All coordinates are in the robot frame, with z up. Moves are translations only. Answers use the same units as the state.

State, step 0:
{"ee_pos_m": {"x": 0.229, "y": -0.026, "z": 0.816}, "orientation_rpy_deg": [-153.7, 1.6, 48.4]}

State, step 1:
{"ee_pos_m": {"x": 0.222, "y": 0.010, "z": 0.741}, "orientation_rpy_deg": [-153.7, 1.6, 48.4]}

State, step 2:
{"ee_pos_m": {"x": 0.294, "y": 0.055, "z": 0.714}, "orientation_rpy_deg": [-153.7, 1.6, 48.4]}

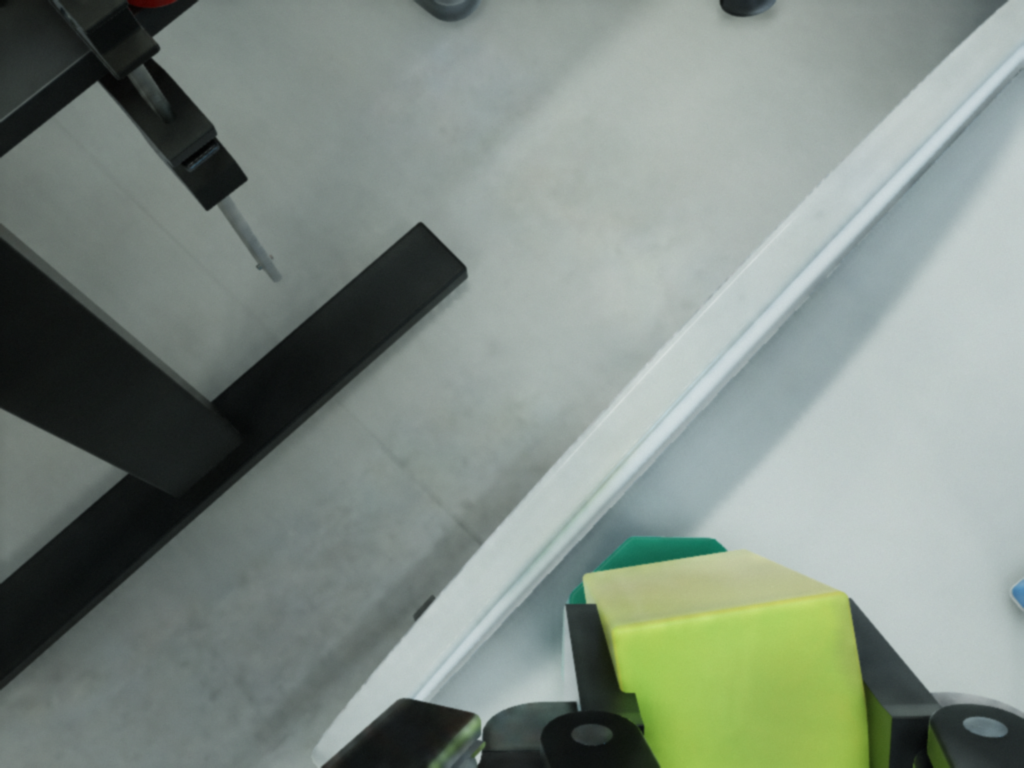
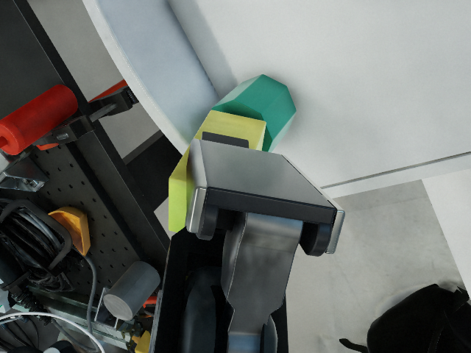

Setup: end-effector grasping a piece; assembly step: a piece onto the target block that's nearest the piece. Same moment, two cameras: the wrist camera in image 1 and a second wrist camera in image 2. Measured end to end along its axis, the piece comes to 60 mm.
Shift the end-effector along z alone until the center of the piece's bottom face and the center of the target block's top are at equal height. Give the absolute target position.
{"x": 0.294, "y": 0.055, "z": 0.710}
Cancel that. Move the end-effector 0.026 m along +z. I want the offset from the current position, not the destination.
{"x": 0.000, "y": 0.000, "z": 0.026}
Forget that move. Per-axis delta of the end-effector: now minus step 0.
{"x": 0.065, "y": 0.081, "z": -0.102}
